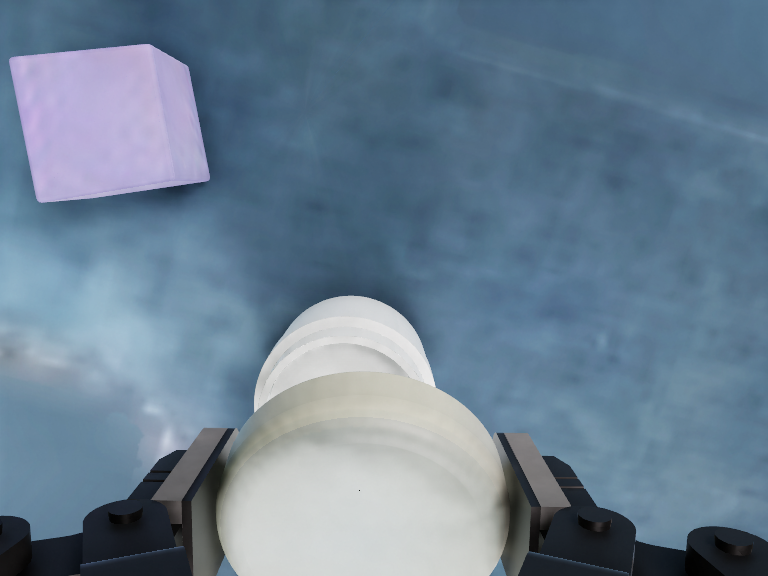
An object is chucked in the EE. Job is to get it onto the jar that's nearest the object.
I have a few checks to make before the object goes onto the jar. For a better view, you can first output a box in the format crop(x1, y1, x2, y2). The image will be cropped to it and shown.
crop(190, 176, 590, 576)
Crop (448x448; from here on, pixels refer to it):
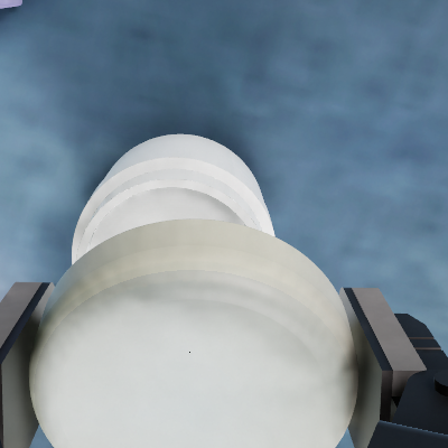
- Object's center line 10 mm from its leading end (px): (193, 389)
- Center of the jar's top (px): (172, 273)
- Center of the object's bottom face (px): (195, 348)
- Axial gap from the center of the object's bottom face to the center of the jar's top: 38 mm
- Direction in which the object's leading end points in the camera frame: [0.00, -0.43, 0.90]
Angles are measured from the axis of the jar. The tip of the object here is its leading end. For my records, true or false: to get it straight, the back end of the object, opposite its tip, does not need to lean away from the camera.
True
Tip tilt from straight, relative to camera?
16.4° toward the camera.
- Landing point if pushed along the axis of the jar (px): (198, 274)
